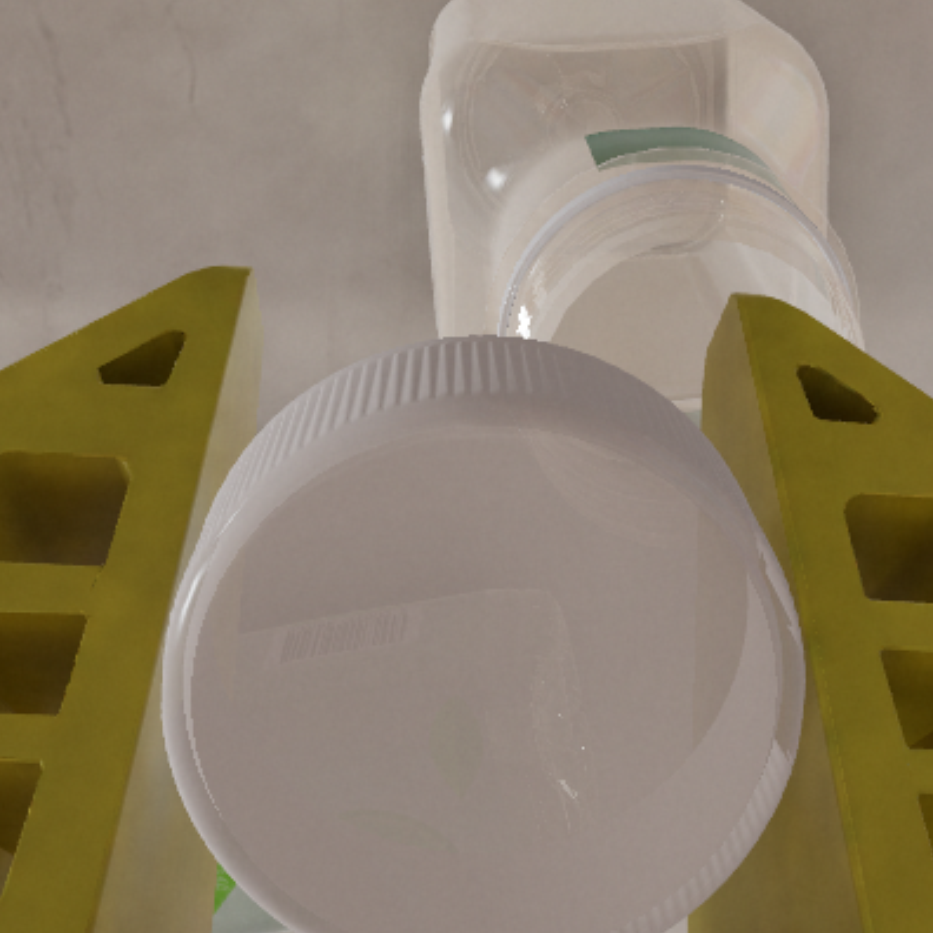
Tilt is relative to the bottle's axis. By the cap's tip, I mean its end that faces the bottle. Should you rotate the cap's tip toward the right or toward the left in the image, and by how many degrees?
Toward the right, 2°
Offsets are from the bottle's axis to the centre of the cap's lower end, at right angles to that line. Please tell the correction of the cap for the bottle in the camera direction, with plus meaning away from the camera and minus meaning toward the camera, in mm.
+8 mm
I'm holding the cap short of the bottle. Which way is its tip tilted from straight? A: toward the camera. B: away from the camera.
B
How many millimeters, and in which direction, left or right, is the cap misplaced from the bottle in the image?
22 mm, left
